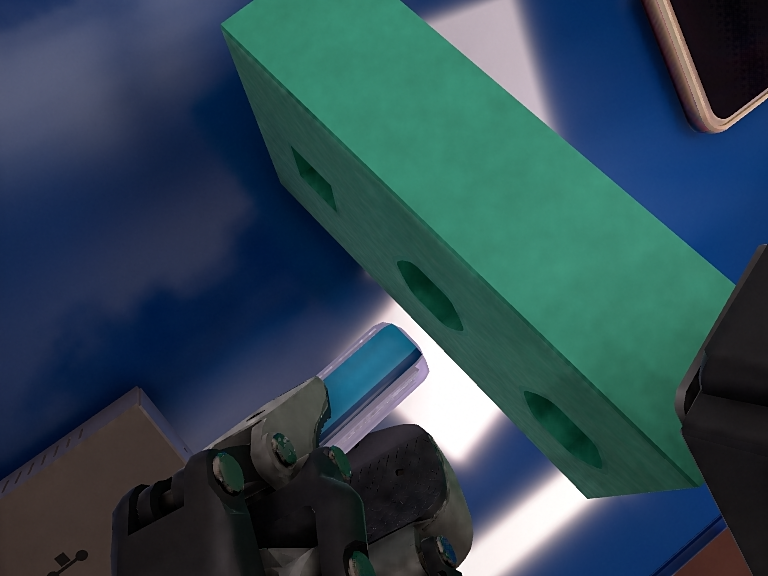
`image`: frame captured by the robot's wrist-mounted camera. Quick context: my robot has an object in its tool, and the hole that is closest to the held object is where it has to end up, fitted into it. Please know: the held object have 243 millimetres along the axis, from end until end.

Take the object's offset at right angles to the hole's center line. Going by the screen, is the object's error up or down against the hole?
The error is down on the screen.
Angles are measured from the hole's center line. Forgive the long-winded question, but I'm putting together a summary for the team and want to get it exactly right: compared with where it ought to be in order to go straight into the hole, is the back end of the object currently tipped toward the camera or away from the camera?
Toward
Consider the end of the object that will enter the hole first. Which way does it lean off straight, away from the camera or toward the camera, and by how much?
Away from the camera, 4°
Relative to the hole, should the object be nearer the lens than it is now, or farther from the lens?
Nearer
